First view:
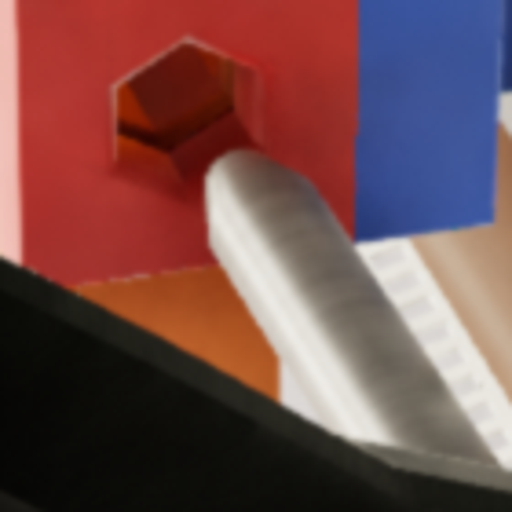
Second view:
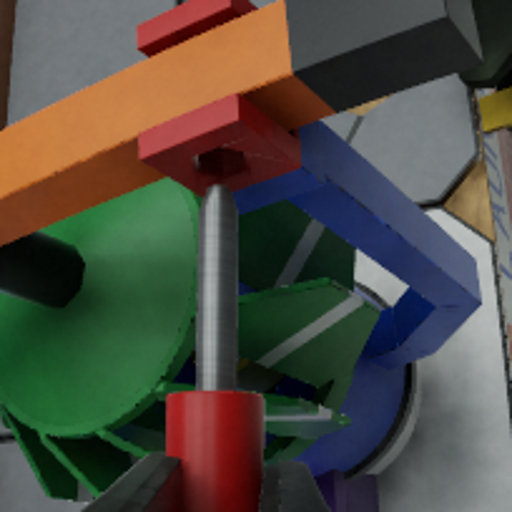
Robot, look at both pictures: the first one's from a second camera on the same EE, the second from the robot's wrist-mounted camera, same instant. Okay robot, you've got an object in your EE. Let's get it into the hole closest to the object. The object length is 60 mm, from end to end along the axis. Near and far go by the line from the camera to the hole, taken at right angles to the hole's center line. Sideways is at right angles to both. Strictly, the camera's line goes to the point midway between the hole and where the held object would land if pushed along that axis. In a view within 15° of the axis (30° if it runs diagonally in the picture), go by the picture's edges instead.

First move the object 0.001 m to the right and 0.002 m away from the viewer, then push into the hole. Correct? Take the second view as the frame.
No. That move goes the wrong way. Tilt the object's rear end 4° to the right and 10° toward the viewer, pivoting on its leading end. Shift the object 0.001 m to the right and 0.002 m toward the viewer. Then push it straight in.
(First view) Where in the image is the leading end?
[234, 172]
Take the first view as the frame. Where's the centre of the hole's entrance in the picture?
[189, 121]
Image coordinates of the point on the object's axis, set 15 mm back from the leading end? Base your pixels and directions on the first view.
[352, 355]
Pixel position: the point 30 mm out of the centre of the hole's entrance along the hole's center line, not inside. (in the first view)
[375, 433]
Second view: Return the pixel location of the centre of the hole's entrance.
[221, 163]
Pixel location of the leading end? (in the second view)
[218, 187]
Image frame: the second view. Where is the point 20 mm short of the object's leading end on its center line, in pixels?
[217, 315]
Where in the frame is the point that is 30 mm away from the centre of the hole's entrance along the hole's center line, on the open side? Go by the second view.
[233, 350]
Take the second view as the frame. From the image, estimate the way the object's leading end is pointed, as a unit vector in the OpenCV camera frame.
[0.01, -1.00, 0.03]
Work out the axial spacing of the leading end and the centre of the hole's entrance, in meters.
0.003
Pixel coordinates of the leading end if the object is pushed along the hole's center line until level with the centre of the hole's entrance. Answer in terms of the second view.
[217, 170]
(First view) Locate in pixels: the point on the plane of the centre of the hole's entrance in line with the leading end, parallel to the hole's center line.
[218, 146]
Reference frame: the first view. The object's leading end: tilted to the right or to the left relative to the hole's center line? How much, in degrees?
1° left
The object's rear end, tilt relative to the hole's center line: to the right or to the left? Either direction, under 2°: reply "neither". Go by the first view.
neither
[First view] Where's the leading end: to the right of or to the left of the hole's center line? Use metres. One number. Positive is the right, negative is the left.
0.001
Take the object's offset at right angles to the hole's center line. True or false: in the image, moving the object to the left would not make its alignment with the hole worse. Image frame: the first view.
True
